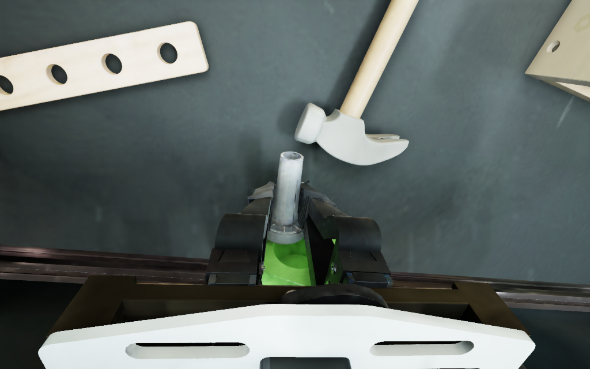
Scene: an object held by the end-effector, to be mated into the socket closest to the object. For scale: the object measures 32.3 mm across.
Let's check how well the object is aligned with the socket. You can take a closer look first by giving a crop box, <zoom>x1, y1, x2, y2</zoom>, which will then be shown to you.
<zoom>190, 100, 380, 290</zoom>
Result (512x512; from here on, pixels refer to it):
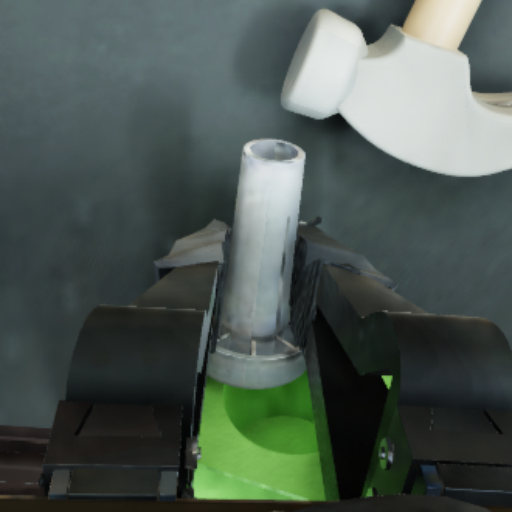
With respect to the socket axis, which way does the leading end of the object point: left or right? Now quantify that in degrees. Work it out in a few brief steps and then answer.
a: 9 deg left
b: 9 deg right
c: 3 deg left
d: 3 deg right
Leading end at (249, 350)
50 mm back along its center line: (271, 173)
If it were straight, that would be at (256, 197)
The difference has a component of 12.6 px right
At about 4.56 px/mm, that's 12.6 / 4.56 = 2.8 mm
Its tail end leans asin(2.8 / 50) = 3° that way, so its leading end points left
Answer: c
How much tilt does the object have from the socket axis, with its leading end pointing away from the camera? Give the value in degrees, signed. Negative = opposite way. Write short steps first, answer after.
If it were straight, the object would be seen about 40° from end-on
It's seen about 52° from end-on
Its tail end leans 52 - 40 = 12° farther from the camera, so its leading end points closer to the camera
Answer: -12
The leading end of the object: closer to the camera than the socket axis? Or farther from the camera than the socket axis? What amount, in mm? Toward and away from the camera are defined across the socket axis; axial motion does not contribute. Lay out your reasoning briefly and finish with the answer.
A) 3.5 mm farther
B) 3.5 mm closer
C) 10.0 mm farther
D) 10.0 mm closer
Leading end at (249, 350), socket at (292, 393)
Gap along the axis ≈ 3.4 mm
Pushed straight in, it lands at (249, 359)
Its miss has a component of 31.3 px farther from the camera
Scale that way ≈ 3.14 px/mm
Offset = 31.3 / 3.14 = 10.0 mm
Answer: C
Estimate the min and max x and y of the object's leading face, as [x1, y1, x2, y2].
[187, 314, 311, 392]
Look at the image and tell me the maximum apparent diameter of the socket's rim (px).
139 px
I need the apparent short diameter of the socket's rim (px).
113 px
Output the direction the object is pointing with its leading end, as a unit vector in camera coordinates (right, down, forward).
[-0.12, 0.87, 0.48]
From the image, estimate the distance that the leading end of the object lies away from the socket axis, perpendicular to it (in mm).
15.3 mm
